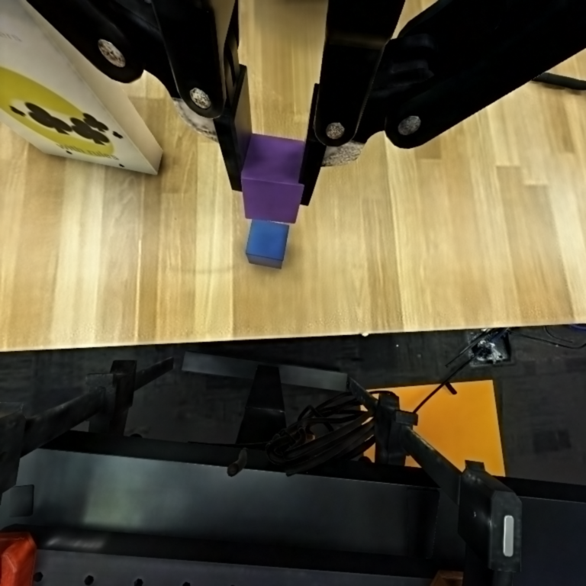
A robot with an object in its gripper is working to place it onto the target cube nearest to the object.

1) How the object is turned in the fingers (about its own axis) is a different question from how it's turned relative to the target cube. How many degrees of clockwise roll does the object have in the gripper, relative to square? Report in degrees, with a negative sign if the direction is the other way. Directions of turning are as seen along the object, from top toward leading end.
-6.2
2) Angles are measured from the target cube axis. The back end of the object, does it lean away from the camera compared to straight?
Yes
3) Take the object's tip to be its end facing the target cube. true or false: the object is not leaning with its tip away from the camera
true
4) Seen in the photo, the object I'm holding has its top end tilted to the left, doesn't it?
No
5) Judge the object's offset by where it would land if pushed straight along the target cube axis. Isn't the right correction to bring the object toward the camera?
Yes
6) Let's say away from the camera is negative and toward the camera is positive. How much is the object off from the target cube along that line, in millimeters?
-8.3 mm
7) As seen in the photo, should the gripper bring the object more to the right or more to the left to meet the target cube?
It should bring it more to the left.
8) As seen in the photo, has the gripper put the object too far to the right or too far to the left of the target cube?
It has put it too far to the right.
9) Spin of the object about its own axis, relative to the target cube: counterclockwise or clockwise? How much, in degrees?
Counterclockwise, 7.0 degrees
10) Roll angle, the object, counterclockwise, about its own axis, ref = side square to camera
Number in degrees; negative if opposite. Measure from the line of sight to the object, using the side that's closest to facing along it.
0.1
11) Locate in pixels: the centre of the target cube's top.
(267, 238)
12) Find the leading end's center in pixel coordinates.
(271, 201)
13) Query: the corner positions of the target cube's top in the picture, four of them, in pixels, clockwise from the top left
(252, 217), (289, 224), (283, 261), (244, 253)
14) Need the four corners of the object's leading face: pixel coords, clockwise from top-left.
(249, 179), (296, 185), (295, 224), (245, 219)
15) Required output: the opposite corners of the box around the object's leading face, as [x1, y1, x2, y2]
[245, 179, 296, 224]
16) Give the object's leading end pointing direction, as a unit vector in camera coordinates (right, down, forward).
[-0.14, 0.32, 0.94]
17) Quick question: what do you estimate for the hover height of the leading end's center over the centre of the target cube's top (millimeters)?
32.5 mm
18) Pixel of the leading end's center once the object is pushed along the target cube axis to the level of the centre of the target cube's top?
(271, 227)
